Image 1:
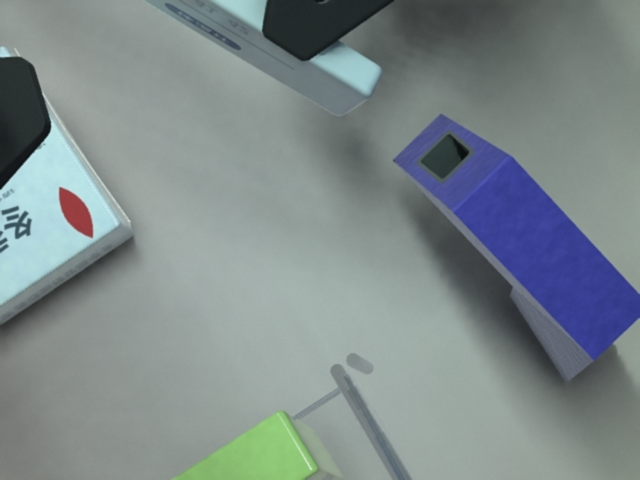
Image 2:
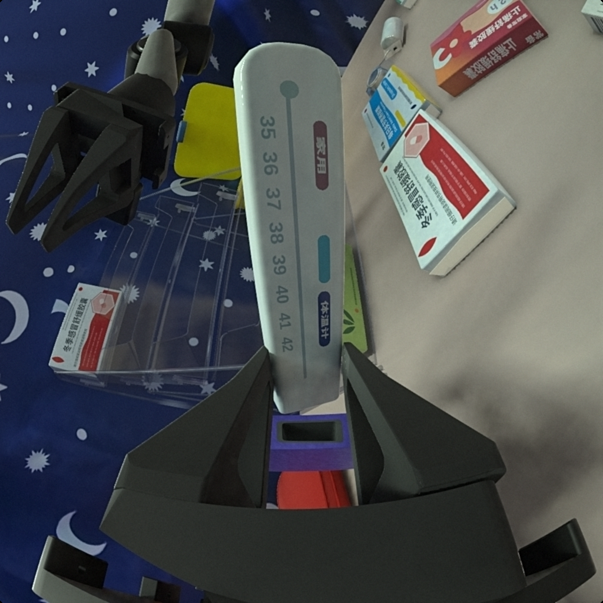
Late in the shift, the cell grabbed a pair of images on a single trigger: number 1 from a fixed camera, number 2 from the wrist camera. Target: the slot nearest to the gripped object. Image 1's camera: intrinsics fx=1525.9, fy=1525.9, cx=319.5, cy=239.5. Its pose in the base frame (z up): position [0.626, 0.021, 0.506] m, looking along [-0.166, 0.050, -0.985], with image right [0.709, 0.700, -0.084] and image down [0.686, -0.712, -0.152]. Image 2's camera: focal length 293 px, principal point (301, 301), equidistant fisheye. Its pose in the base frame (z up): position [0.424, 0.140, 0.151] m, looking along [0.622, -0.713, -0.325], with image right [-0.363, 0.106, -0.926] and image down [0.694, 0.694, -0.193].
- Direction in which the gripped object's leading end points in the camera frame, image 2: [0.05, 0.87, 0.50]
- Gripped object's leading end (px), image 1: (364, 94)

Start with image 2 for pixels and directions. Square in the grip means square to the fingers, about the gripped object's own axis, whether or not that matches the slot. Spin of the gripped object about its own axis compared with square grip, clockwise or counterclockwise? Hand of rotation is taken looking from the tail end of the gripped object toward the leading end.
Counterclockwise
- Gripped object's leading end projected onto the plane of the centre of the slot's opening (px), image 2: (309, 424)
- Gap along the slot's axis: 28.7 mm

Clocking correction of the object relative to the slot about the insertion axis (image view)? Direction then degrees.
CW 21 deg
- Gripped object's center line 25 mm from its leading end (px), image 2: (305, 362)
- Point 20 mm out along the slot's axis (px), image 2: (308, 418)
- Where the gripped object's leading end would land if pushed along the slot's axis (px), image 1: (433, 167)

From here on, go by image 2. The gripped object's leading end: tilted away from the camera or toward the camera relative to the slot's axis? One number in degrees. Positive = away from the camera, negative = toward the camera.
-15
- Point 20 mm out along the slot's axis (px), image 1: (398, 105)
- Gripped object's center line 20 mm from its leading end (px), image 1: (303, 57)
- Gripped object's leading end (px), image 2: (307, 402)
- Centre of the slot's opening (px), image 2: (309, 432)
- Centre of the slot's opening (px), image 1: (445, 155)
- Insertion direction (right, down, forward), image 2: [0.05, 0.71, 0.70]

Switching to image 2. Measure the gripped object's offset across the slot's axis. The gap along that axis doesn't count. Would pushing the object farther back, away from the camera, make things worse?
Yes
